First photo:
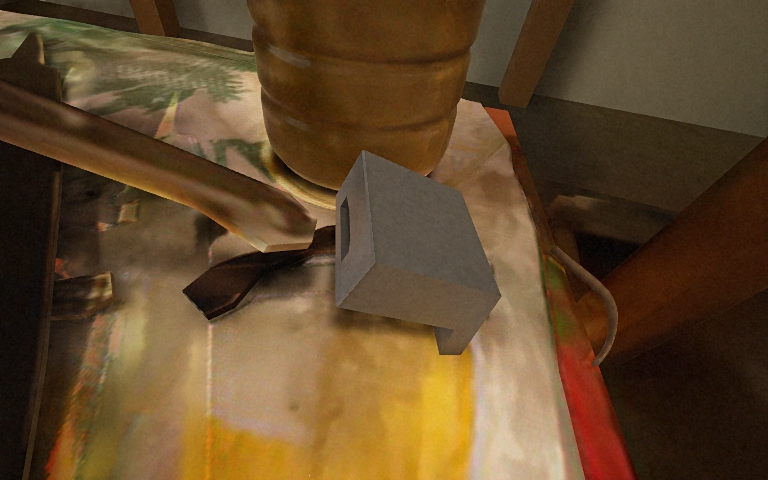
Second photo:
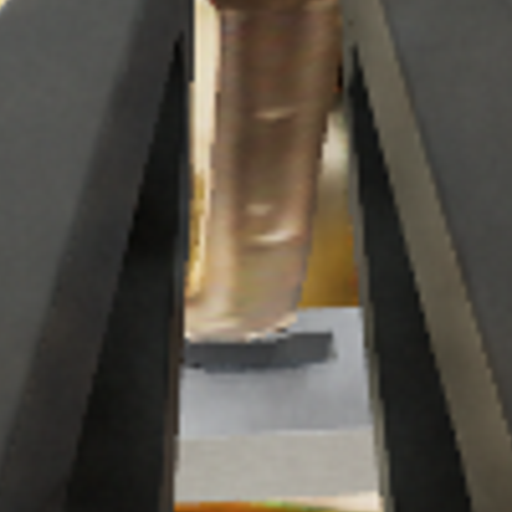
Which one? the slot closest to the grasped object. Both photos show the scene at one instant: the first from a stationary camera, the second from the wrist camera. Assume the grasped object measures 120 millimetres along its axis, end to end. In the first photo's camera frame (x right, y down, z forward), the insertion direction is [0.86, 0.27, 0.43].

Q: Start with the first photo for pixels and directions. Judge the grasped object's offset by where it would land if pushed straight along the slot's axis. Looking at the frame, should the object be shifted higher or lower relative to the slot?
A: Higher
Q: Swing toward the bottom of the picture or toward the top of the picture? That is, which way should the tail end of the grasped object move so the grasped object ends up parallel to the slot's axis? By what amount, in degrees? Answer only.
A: Down, 3 degrees
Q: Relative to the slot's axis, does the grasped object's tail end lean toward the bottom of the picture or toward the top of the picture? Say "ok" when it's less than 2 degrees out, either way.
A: Up
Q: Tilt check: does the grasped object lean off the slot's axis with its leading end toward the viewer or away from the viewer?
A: Away
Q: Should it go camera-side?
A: No.
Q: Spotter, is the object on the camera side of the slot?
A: Yes
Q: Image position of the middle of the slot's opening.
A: [345, 225]
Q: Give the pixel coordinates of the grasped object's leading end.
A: [315, 232]
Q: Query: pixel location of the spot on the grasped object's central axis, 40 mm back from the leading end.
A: [96, 155]
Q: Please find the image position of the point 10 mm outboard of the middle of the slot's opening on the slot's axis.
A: [305, 213]
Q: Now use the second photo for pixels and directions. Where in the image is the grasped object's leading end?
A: [223, 331]
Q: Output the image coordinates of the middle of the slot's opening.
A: [260, 352]
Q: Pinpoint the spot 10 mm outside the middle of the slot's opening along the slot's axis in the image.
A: [263, 326]
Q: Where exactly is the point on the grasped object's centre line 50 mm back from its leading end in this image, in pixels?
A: [228, 206]
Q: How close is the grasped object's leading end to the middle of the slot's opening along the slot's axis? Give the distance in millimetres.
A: 7 mm
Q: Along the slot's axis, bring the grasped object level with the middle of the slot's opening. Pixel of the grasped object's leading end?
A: [221, 351]
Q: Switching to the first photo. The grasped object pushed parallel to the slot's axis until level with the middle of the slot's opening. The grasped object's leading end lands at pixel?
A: [344, 241]
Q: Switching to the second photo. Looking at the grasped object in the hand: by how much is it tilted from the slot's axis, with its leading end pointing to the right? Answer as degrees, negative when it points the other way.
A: 0
